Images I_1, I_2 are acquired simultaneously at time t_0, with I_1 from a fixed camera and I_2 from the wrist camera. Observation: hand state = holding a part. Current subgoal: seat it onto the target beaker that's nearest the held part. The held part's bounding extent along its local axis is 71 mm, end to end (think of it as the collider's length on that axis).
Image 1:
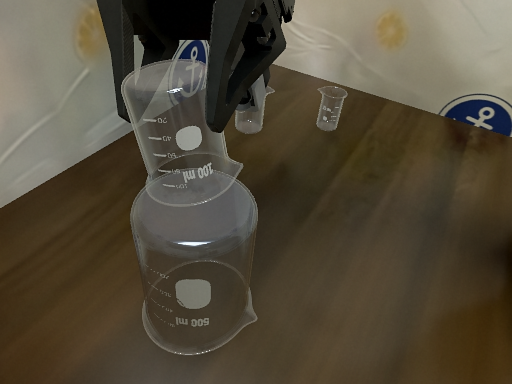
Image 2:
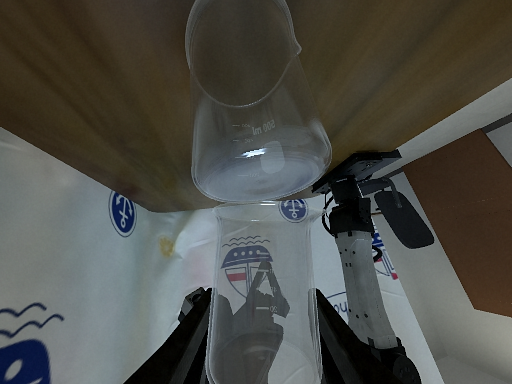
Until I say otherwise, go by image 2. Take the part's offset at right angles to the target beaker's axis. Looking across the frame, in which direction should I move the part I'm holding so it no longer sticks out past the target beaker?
To the right.

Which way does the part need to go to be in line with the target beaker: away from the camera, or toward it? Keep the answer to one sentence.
It needs to go away from the camera.

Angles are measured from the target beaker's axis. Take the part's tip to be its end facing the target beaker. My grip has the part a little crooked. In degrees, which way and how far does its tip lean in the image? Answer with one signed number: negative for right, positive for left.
-10°

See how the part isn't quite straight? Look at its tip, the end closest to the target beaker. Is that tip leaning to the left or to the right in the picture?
Right
